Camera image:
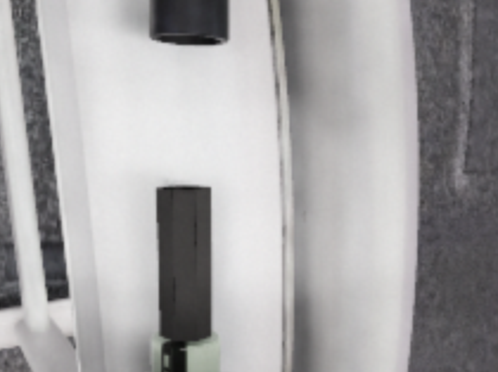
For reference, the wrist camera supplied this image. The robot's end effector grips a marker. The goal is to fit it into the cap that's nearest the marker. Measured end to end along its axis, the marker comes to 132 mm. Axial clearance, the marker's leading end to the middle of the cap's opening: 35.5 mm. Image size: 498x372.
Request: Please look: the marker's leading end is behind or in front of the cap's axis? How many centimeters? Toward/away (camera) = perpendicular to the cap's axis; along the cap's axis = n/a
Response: Unclear from this view: probably between 0.50 cm in front and 1.10 cm behind. I'd look again from closer, or from another side.
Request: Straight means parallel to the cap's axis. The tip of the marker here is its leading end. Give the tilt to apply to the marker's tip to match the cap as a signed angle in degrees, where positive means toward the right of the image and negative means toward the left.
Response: +5°
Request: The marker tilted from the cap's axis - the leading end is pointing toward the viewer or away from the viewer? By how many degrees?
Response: 0°
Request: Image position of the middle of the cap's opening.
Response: [188, 40]
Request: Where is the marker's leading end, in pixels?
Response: [183, 187]
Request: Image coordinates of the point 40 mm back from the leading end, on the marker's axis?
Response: [185, 348]
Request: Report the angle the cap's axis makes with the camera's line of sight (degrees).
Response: 81°
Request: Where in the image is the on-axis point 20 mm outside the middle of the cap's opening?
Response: [186, 122]
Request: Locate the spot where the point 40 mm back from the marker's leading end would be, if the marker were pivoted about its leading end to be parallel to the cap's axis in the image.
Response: [172, 347]
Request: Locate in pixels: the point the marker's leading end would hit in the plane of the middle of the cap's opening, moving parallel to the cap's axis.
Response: [188, 38]
